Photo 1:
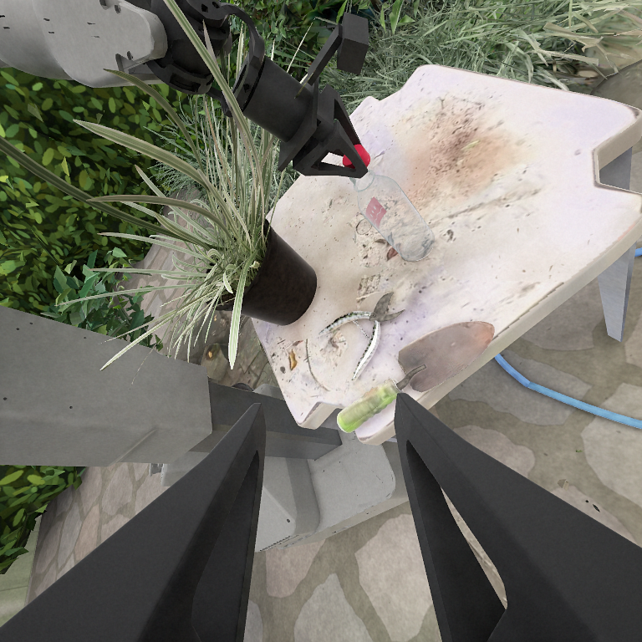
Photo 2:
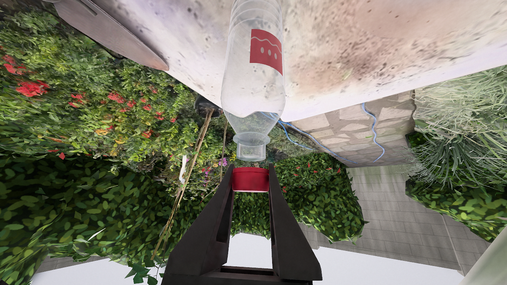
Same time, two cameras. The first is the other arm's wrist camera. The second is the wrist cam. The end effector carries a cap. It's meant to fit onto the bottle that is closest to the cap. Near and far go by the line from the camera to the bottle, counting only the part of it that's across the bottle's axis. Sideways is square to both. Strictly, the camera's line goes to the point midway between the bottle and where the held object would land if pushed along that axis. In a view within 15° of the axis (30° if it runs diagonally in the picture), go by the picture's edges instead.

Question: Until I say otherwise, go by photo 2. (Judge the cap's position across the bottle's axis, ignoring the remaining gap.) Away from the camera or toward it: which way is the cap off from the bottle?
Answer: away
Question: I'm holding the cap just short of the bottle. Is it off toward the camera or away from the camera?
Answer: It's off away from the camera.
